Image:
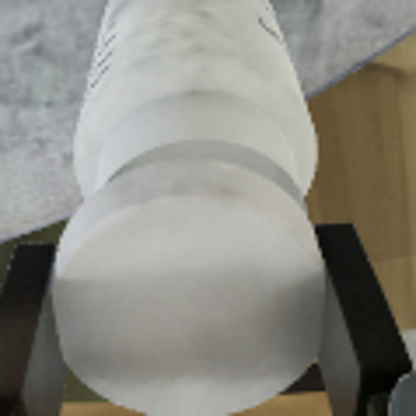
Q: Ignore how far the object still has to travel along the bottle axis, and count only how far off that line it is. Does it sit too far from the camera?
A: Yes.
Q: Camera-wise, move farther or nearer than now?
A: Nearer
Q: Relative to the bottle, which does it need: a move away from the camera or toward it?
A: toward
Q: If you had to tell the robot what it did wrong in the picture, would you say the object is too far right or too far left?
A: I'd say it's too far left.
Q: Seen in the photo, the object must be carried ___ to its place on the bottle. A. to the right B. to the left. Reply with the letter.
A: A
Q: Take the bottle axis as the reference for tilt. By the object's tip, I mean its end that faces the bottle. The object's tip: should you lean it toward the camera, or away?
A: toward
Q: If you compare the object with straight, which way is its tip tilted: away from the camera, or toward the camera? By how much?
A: Away from the camera, 8 degrees
